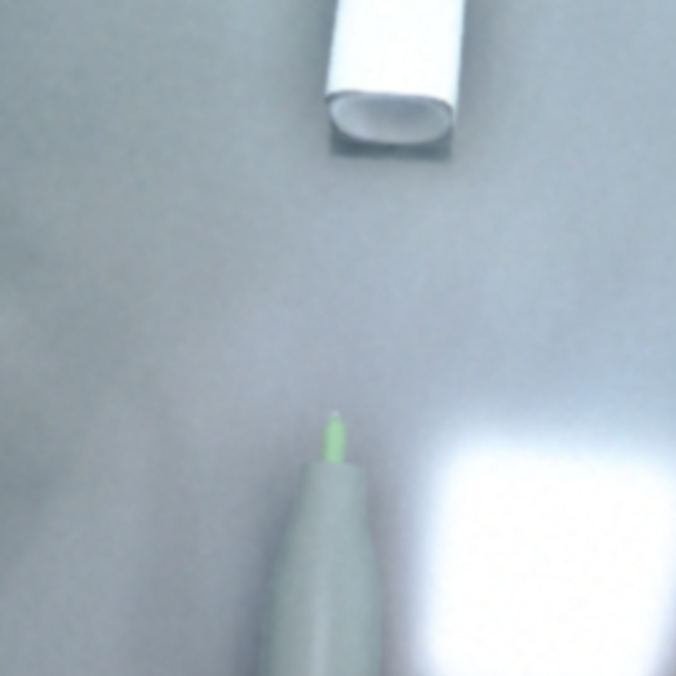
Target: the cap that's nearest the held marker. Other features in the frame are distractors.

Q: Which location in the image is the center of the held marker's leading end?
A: (335, 409)
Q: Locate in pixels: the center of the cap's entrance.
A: (390, 121)
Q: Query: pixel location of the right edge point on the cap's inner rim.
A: (446, 127)
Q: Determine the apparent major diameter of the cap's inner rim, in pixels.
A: 111 px
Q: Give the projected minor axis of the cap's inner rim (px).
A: 45 px
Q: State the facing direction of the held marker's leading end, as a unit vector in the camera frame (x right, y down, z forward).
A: [0.05, -0.98, 0.17]
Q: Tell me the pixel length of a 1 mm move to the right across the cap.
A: 9.0
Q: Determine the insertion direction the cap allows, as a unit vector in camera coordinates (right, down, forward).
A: [0.10, -0.98, 0.17]
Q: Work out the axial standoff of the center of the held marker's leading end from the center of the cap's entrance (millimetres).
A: 35 mm
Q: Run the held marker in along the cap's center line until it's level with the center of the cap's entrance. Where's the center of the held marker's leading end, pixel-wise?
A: (368, 94)
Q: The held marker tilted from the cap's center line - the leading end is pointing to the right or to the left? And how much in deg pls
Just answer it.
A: Left, 2°
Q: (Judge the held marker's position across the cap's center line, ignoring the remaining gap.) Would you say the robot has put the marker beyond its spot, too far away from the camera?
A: No
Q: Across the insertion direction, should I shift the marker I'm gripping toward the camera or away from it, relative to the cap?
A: I should shift it away from the camera.
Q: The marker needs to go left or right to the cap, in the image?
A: Right
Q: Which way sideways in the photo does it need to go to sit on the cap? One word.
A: right
